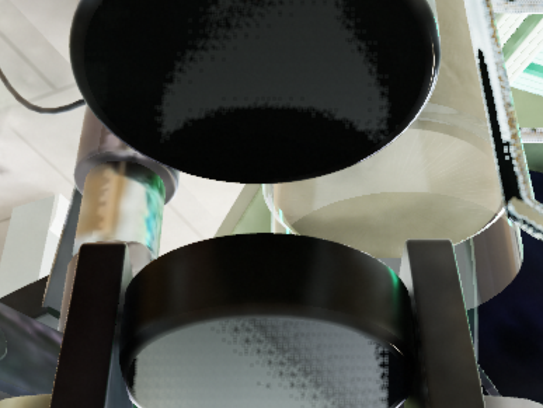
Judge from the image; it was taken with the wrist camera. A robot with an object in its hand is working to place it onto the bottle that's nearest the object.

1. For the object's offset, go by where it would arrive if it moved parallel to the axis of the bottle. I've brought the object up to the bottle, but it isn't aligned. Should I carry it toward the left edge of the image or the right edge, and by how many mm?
The right edge, 20.6 mm
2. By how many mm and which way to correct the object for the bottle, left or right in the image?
20.6 mm right
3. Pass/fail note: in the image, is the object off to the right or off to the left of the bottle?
Off to the left
